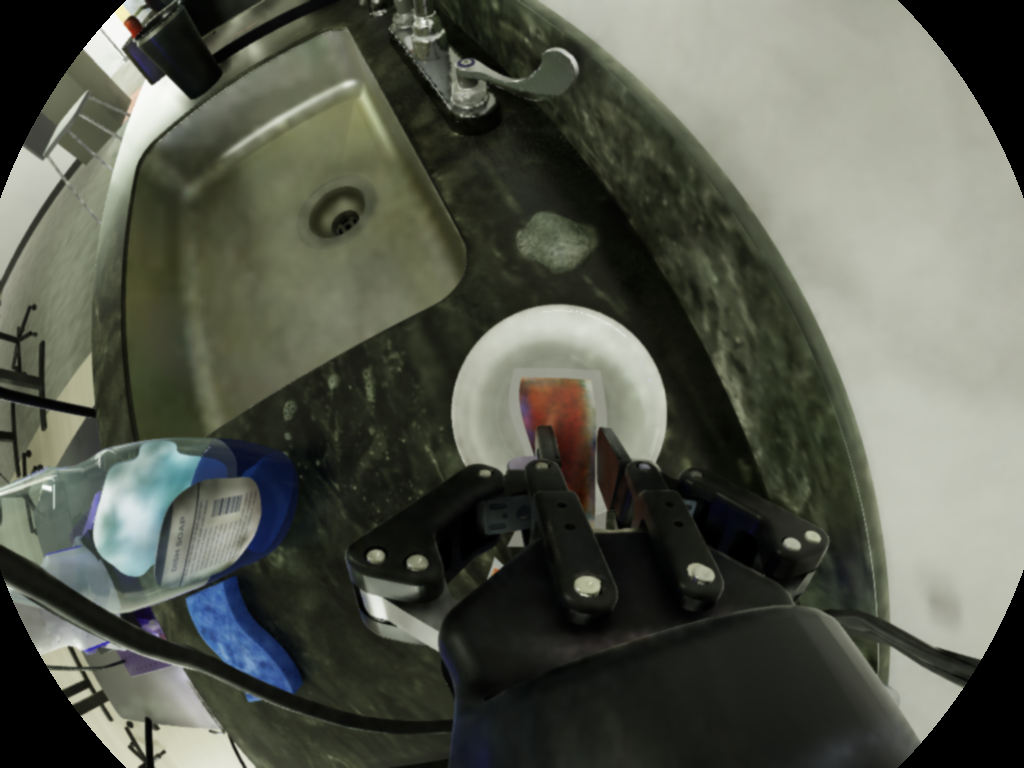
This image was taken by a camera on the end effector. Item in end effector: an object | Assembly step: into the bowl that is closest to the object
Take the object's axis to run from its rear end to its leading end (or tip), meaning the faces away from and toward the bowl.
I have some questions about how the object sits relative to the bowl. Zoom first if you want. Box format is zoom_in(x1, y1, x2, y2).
zoom_in(290, 130, 840, 680)
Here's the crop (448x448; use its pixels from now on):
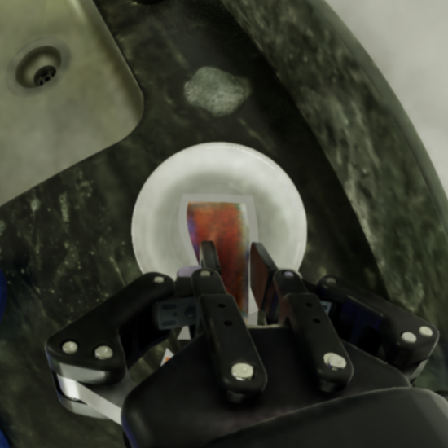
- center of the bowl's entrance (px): (222, 228)
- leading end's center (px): (214, 268)
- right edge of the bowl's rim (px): (304, 227)
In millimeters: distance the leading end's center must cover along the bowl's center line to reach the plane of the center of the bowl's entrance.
Hard to tell when looking along the axis: probably 22 to 43 mm. A side view would settle it.
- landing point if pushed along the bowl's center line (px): (210, 266)
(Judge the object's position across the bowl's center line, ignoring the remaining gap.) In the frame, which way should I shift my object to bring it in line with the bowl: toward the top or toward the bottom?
top
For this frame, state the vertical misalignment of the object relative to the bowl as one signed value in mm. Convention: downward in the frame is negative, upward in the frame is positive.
-24 mm
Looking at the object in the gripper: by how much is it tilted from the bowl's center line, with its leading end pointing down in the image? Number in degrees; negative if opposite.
+19.5
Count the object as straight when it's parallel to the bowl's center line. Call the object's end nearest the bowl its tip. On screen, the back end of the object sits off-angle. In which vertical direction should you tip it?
Down
